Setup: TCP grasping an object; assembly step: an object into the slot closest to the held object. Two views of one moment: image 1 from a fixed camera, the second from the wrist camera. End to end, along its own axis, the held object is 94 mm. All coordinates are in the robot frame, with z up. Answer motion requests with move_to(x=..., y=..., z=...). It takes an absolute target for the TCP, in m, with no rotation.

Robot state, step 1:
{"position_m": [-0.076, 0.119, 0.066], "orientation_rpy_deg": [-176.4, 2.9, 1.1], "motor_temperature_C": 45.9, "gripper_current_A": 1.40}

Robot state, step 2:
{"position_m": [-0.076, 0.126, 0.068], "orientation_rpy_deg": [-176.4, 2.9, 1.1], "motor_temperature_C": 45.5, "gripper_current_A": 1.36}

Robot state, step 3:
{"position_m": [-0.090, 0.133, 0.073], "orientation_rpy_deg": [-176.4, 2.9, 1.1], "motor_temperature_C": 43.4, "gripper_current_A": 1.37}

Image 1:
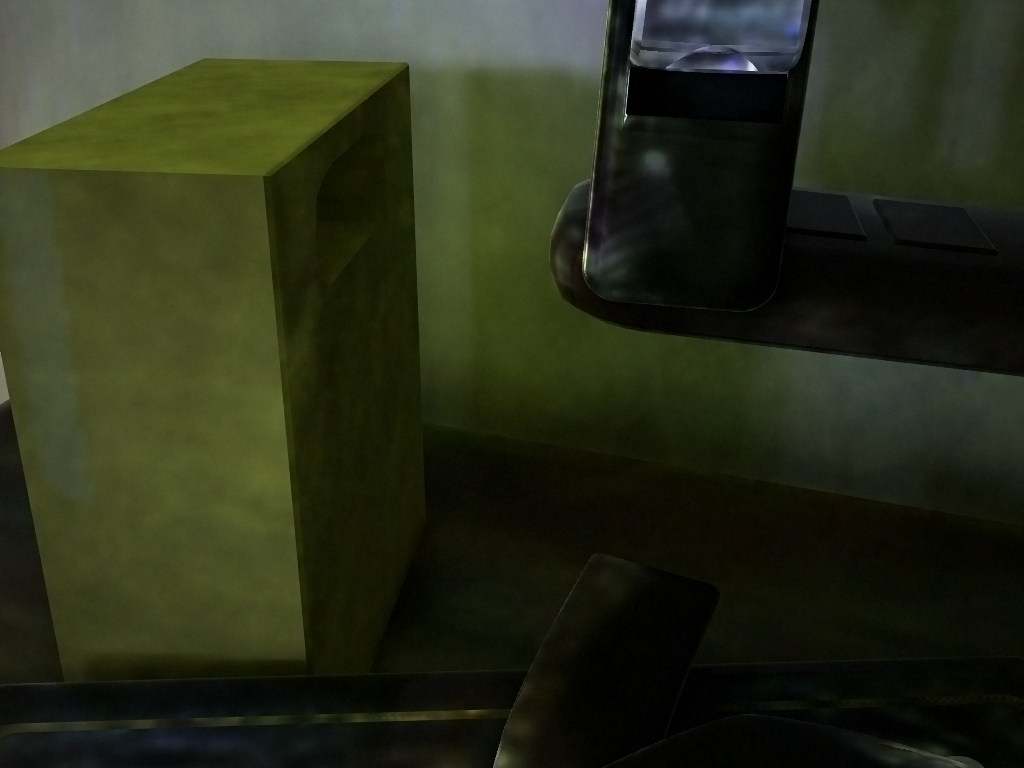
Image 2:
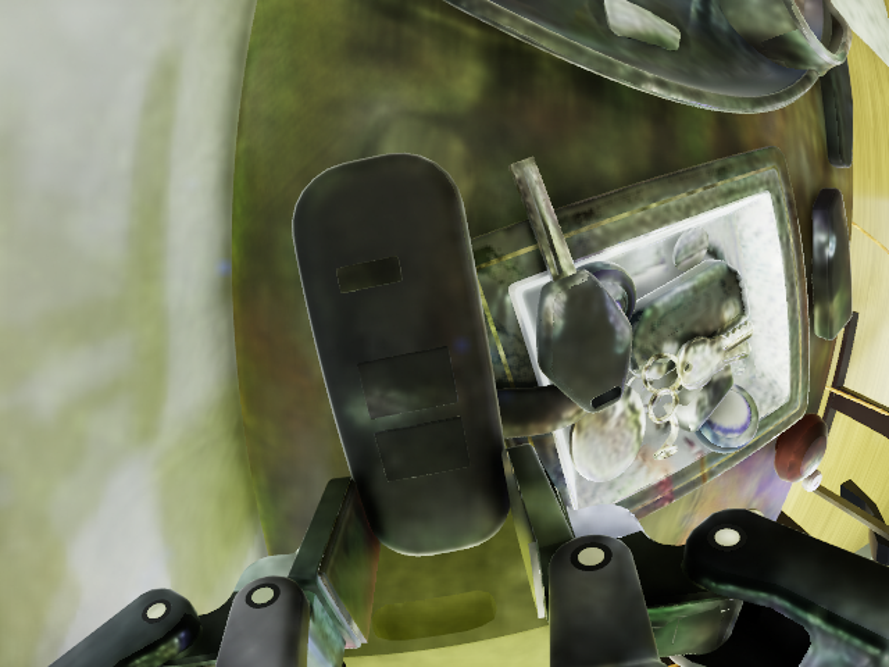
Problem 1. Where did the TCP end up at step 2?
[-0.076, 0.126, 0.068]
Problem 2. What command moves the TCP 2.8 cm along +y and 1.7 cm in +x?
move_to(x=-0.073, y=0.161, z=0.073)
